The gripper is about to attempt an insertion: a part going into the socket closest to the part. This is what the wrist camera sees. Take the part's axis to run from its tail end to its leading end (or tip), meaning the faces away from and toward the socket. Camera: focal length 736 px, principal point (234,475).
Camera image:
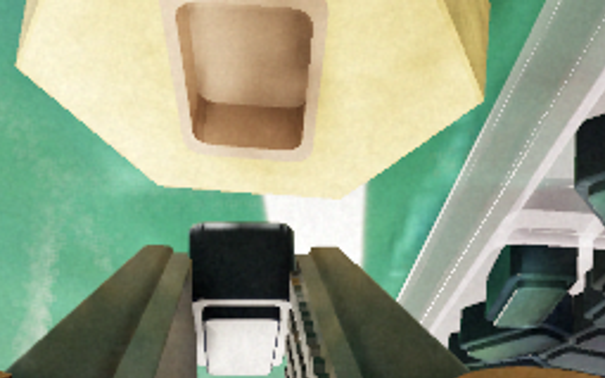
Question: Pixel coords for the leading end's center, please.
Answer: (239,266)
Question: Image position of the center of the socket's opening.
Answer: (245,86)
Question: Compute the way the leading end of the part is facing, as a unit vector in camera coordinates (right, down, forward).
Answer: [0.00, -0.98, 0.18]
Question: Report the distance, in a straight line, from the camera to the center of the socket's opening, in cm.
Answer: 12.4 cm
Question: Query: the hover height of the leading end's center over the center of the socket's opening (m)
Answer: 0.0257 m
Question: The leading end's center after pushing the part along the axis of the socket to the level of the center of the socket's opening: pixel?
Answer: (257,111)
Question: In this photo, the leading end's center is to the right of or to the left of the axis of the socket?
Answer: Right
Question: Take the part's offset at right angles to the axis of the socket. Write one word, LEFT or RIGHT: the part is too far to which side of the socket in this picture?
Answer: RIGHT
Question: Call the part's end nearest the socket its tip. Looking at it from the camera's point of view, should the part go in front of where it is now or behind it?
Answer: front
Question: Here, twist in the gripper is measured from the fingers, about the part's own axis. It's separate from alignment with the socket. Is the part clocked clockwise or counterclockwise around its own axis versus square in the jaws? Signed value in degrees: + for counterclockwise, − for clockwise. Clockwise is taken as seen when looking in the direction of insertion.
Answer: -1
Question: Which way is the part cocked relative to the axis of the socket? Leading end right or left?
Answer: Left
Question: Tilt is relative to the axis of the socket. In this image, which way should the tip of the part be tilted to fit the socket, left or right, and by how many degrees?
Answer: Right, 6 degrees
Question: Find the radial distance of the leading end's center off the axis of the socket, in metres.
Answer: 0.0059 m
